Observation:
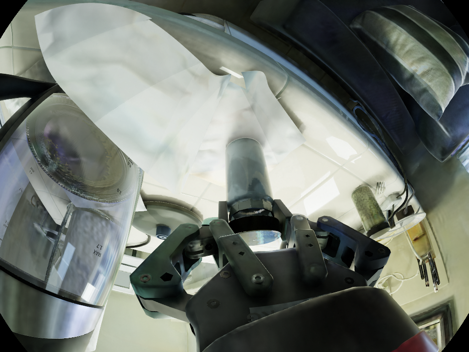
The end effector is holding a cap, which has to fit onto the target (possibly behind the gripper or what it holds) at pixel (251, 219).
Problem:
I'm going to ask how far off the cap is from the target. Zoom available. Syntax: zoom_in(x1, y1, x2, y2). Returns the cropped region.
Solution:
zoom_in(200, 170, 300, 270)
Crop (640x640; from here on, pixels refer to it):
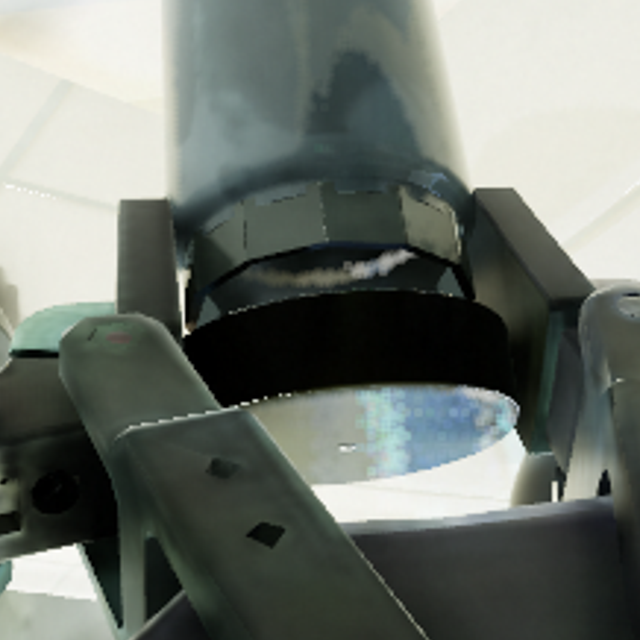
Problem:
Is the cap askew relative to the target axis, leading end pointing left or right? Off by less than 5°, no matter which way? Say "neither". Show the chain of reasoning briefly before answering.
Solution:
Leading end at (337, 355)
10 mm back along its center line: (344, 428)
If it were straight, that would be at (344, 426)
The difference has a component of 0.7 px left
At about 8.01 px/mm, that's 0.7 / 8.01 = 0.1 mm
Its back end leans asin(0.1 / 10) = 1° that way, so its leading end points right
Answer: neither
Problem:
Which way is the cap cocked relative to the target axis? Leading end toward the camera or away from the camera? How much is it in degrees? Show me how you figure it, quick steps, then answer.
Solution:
If it were straight, the cap would be seen about 65° from end-on
It's seen about 71° from end-on
Its back end leans 71 - 65 = 6° away from the camera, so its leading end points toward the camera
Answer: toward, 6°
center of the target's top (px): (331, 314)
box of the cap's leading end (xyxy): [165, 287, 507, 407]
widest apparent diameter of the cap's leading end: 344 px
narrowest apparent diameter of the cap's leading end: 114 px
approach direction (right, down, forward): [-0.05, -0.76, 0.65]
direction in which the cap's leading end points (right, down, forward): [-0.05, -0.82, 0.57]
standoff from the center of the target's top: 6.0 mm
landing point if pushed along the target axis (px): (332, 313)
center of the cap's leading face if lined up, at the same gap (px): (336, 355)
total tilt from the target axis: 5°
